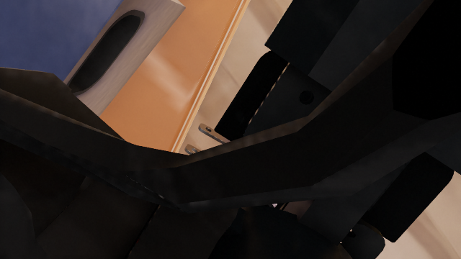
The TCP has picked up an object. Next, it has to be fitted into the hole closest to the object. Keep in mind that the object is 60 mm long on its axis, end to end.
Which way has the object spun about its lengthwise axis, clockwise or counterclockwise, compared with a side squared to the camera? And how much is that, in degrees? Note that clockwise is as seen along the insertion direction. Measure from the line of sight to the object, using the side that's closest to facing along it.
counterclockwise, 26 degrees

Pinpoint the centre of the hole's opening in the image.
[105, 55]

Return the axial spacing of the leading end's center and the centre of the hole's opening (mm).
53.4 mm

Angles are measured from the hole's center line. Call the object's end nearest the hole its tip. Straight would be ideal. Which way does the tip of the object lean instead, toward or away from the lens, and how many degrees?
Toward the lens, 6°

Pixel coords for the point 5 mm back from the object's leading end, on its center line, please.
[201, 141]

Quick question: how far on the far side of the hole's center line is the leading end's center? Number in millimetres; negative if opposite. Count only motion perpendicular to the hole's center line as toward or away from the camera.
-1.7

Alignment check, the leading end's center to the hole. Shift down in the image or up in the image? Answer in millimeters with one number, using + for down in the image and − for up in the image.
-2.0

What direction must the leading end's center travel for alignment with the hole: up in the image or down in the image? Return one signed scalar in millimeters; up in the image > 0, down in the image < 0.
2.0

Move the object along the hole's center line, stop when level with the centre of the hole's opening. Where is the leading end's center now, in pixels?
[101, 57]

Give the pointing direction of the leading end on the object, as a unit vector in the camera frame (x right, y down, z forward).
[-0.85, -0.49, -0.20]

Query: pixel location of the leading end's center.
[192, 136]

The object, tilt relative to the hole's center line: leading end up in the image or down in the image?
down

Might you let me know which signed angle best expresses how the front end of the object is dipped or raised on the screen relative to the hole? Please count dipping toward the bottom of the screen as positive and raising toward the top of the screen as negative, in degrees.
+12°
